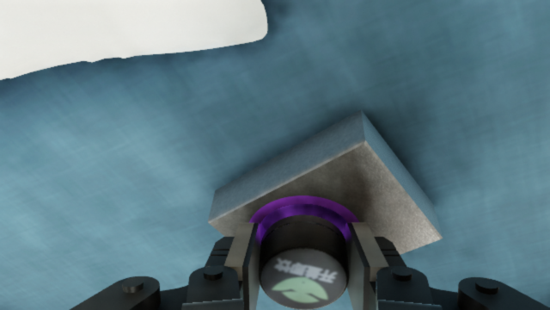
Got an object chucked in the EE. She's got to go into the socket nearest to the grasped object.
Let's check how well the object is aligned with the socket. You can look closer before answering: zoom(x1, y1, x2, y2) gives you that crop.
zoom(220, 160, 370, 310)
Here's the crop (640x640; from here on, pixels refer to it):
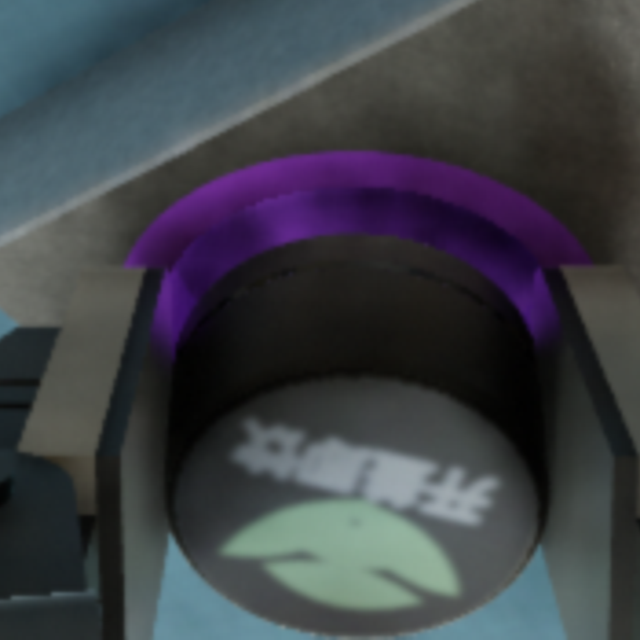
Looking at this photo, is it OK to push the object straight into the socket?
Not yet. Tilt the object's back end 9 degrees farther from the camera, pivoting on its leading end. Then slide it straight in.
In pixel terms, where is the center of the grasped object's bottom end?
(355, 375)
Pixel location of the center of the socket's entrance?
(359, 327)
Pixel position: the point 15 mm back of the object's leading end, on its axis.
(355, 513)
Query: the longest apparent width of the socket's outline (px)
400 px
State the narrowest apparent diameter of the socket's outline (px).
261 px
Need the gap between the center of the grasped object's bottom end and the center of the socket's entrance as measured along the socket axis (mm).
5.1 mm
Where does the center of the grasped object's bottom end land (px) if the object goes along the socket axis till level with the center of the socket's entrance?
(356, 326)
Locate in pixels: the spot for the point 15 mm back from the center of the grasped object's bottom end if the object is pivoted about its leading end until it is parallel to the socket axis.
(352, 532)
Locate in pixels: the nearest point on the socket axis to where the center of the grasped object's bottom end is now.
(358, 375)
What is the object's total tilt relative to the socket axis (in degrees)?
9 degrees
